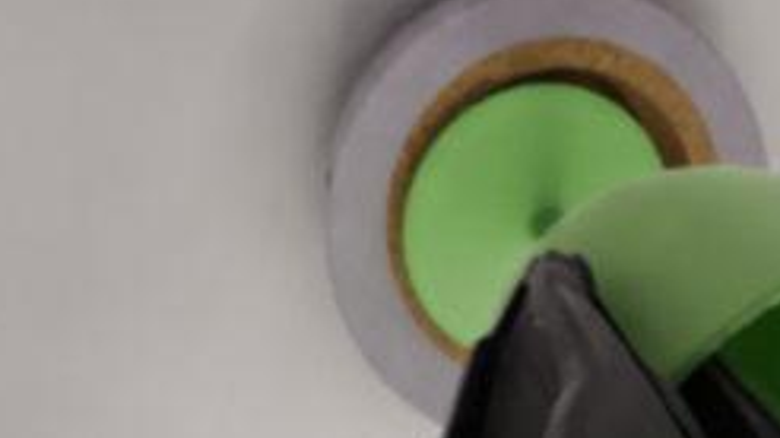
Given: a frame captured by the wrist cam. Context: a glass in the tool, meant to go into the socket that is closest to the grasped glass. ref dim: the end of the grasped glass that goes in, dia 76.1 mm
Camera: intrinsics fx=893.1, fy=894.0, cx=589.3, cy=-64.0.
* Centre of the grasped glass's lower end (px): x=541, y=220
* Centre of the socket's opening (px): x=563, y=210
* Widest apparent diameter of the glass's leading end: 284 px
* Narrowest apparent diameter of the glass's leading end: 258 px
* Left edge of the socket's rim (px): x=419, y=220
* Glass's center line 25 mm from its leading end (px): x=565, y=246
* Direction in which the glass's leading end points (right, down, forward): [-0.29, 0.04, 0.96]
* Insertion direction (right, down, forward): [-0.27, 0.04, 0.96]

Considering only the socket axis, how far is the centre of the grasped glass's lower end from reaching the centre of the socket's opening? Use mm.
Unclear from this far: about 0 to 14 mm. A closer look would help.

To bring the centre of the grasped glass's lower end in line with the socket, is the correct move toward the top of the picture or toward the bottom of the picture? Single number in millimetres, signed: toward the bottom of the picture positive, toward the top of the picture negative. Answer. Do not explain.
-1

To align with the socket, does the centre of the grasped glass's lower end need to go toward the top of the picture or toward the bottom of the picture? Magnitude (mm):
Up, 1 mm

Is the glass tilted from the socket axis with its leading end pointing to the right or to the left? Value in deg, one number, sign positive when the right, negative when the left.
-1

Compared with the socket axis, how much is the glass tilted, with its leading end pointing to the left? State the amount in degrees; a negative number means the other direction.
+1

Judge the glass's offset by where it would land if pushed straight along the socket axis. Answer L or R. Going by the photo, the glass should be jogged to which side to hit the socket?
R
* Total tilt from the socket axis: 1 deg
